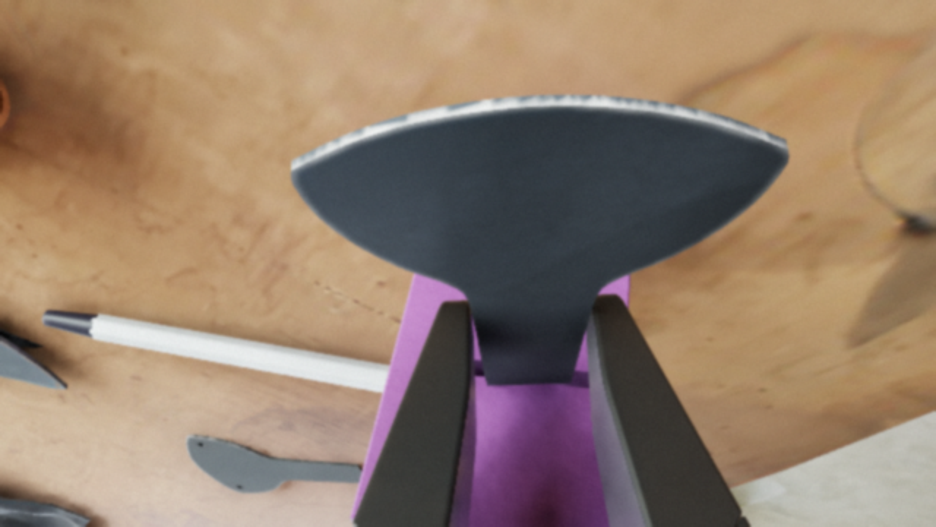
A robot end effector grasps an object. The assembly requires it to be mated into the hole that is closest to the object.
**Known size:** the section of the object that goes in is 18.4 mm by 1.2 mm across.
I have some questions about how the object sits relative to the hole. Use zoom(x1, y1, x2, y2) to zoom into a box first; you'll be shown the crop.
zoom(290, 50, 750, 510)
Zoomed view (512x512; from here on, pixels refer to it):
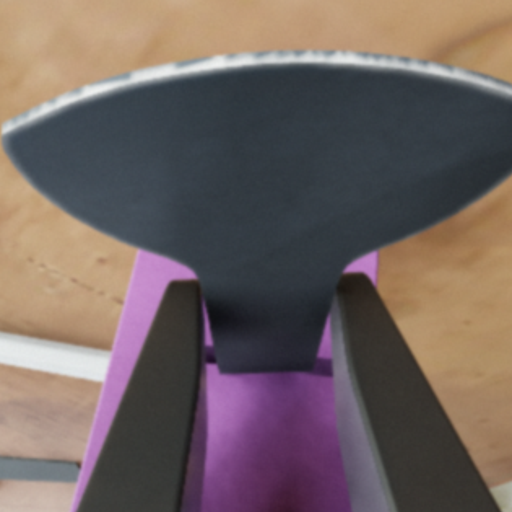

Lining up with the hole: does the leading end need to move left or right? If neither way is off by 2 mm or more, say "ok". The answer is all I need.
ok

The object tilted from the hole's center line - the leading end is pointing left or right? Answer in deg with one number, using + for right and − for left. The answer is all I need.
-0.8

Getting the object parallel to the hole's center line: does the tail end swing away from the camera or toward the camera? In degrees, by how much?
Away, 12.3°

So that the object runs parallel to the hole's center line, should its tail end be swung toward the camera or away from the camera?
Away

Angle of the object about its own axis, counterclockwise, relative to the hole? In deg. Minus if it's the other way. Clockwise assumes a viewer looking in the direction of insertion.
9.4

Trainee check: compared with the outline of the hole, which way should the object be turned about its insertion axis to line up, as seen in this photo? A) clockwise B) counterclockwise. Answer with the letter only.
A

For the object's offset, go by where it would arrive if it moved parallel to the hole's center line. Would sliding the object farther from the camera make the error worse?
No

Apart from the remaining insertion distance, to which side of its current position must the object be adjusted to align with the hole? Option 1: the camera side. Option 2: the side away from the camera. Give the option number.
2

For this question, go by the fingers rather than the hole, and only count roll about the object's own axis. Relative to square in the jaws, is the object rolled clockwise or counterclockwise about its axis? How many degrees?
Clockwise, 0.3°
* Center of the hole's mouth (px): (268, 361)
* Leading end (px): (265, 369)
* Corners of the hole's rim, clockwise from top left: (203, 344), (338, 359), (336, 377), (199, 362)
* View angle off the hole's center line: 32.1°
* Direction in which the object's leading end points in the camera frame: [0.05, 0.46, 0.89]
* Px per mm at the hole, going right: 6.7
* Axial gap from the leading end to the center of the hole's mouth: 0.0 cm
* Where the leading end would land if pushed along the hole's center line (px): (265, 369)
